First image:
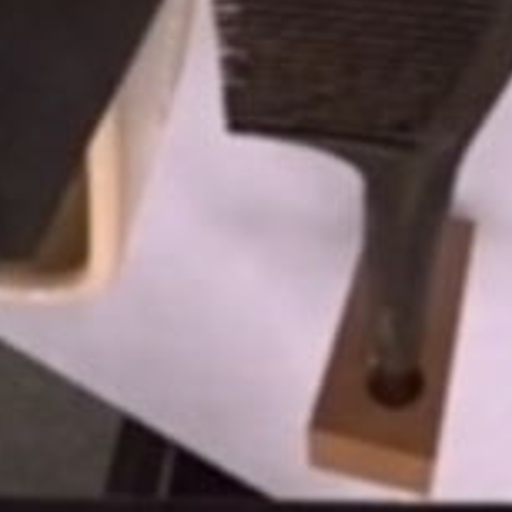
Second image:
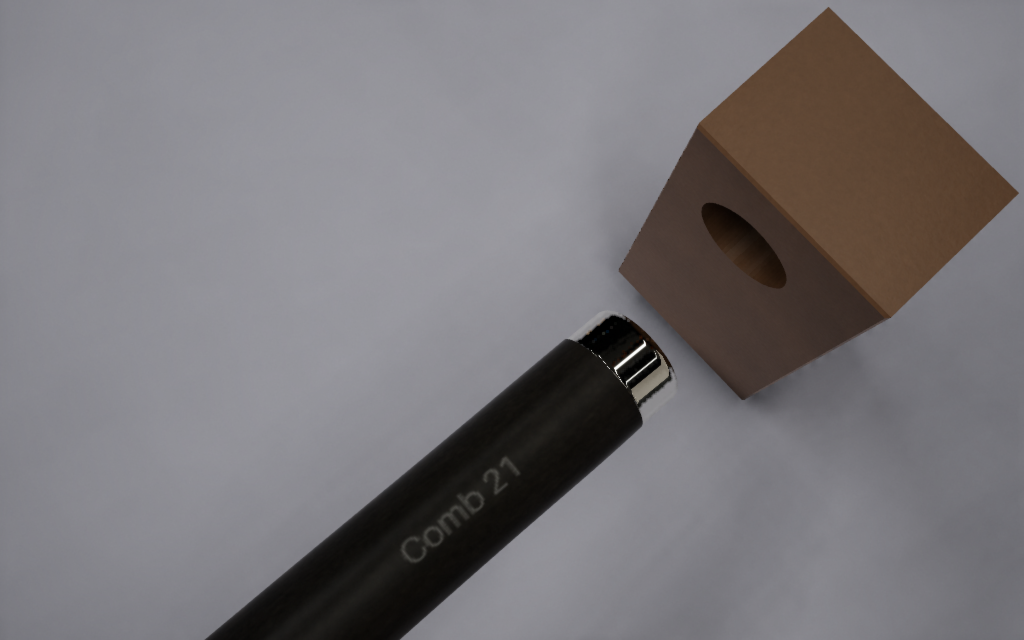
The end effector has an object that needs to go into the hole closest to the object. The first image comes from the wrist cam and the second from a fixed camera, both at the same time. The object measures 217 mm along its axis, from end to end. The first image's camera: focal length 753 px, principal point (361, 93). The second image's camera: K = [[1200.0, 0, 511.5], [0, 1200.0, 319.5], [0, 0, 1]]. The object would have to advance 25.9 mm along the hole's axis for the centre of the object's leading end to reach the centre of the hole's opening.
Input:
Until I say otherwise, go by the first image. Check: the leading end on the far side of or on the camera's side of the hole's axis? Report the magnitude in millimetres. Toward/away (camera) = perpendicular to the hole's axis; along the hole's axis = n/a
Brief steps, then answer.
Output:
The first image: leading end at (391, 348), hole at (394, 380)
The second image: leading end at (642, 349), hole at (743, 245)
Let g be the gap along the axis, d the offset away from the first image's camera, and s the offset to the right in the first image
s ≈ -1.7 mm
In the first image it looks 8.9 mm out along the axis: 0.44 g + 0.9 d + 0.01 s = 8.9
In the second image it looks 23.3 mm out along the axis: 0.94 g + 0.33 d + 0.06 s = 23.3
Solving: g = 25.9 mm, d = -2.7 mm
So: 2.7 mm to the camera's side
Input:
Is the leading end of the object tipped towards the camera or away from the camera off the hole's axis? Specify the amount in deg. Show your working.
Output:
If it were straight, the object would be seen about 28° from end-on
It's seen about 21° from end-on
Its back end leans 28 - 21 = 7° towards the camera, so its leading end points away from the camera
So: 7 degrees away
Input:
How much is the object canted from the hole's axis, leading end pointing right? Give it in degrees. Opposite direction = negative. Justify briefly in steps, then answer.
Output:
Leading end at (391, 348)
50 mm back along its center line: (400, 273)
If it were straight, that would be at (398, 251)
The difference has a component of 3.6 px right
At about 3.94 px/mm, that's 3.6 / 3.94 = 0.9 mm
Its back end leans asin(0.9 / 50) = 1° that way, so its leading end points left
So: -1
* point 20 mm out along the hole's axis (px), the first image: (397, 350)
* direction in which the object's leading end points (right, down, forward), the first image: [-0.01, 0.64, 0.77]
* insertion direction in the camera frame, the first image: [-0.01, 0.73, 0.68]
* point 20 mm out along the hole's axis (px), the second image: (659, 323)
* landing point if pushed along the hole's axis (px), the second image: (752, 247)
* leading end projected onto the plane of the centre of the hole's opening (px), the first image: (388, 388)
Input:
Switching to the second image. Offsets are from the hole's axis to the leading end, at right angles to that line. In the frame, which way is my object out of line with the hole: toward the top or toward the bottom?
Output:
bottom
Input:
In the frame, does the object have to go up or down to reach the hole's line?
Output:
It has to go up in the frame.
